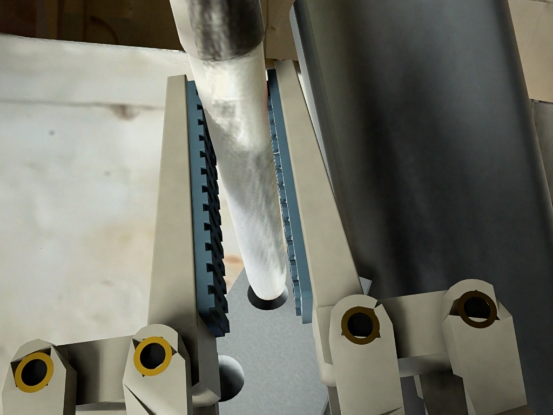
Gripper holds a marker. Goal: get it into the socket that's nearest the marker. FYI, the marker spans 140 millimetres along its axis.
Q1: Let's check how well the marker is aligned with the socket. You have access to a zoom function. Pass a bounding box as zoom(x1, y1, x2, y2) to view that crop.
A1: zoom(150, 160, 400, 410)
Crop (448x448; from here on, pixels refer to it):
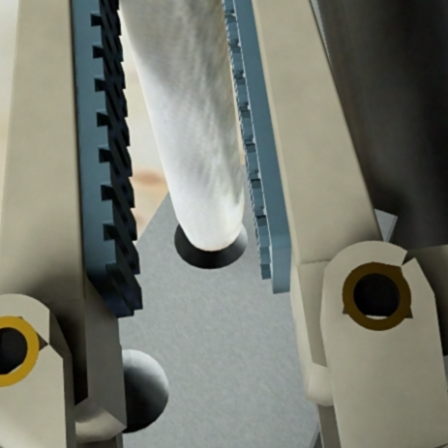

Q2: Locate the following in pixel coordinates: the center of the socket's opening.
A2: [209, 236]

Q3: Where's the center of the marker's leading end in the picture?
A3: [212, 225]

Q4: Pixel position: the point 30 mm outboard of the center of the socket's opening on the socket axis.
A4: [209, 154]

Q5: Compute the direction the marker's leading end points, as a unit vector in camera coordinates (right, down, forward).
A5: [0.07, 0.57, 0.82]

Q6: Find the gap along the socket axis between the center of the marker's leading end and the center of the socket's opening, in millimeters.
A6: 17.6

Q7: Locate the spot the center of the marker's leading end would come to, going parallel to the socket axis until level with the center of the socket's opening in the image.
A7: [212, 270]

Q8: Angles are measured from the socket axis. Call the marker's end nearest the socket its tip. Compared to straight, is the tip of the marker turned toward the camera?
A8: No

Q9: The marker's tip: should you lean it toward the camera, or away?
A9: toward

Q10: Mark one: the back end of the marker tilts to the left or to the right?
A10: left

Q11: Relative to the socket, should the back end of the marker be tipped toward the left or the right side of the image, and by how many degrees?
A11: Toward the right side, 4.9 degrees

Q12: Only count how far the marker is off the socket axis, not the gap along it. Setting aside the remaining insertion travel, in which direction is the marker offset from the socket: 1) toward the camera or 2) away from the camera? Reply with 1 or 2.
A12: 1

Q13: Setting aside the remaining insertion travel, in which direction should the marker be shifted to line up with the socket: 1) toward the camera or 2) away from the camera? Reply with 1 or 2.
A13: 2
